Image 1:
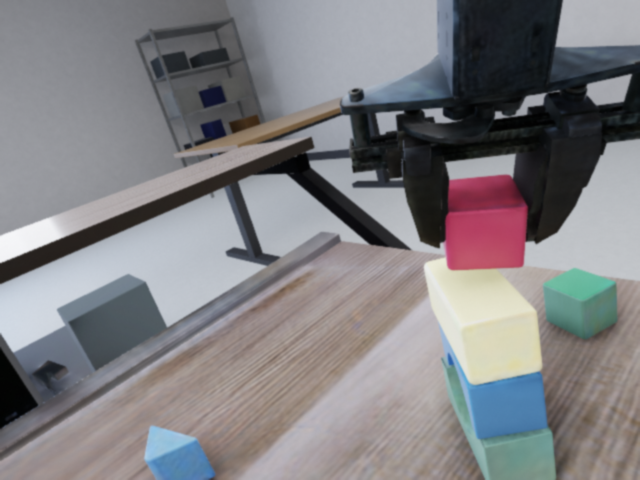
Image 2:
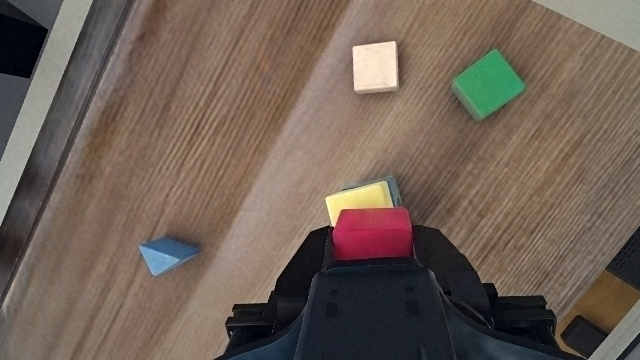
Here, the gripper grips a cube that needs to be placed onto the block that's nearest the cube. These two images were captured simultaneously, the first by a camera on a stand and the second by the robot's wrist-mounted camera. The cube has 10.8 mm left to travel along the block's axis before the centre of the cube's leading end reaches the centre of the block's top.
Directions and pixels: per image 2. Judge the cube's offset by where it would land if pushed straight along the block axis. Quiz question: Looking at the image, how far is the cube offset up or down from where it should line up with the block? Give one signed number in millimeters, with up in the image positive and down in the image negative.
+8 mm

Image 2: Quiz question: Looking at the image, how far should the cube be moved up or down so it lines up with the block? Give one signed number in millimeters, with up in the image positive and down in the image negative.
-8 mm

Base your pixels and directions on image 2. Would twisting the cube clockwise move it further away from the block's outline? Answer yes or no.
Yes

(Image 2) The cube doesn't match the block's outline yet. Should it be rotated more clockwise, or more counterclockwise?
It should be rotated more counterclockwise.

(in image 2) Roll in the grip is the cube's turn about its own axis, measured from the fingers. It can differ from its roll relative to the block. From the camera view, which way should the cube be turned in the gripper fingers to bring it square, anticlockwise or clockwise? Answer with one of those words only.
anticlockwise

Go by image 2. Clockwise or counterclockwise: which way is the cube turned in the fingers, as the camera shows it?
clockwise

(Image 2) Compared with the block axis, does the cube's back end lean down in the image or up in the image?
down

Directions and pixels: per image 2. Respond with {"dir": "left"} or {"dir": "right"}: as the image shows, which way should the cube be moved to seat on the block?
{"dir": "left"}
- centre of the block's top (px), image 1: (471, 281)
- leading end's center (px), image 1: (479, 250)
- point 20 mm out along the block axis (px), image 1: (464, 241)
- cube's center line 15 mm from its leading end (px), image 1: (480, 221)
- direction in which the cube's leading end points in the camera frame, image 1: [0.19, 0.82, 0.53]
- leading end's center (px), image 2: (375, 237)
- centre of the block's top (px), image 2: (366, 248)
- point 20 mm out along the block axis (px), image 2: (360, 259)
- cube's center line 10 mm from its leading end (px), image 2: (375, 246)
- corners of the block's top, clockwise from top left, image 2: (324, 197), (379, 183), (410, 303), (354, 311)
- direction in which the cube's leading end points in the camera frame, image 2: [0.15, -0.24, 0.96]
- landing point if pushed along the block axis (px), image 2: (378, 233)
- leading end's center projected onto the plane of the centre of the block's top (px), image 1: (482, 271)
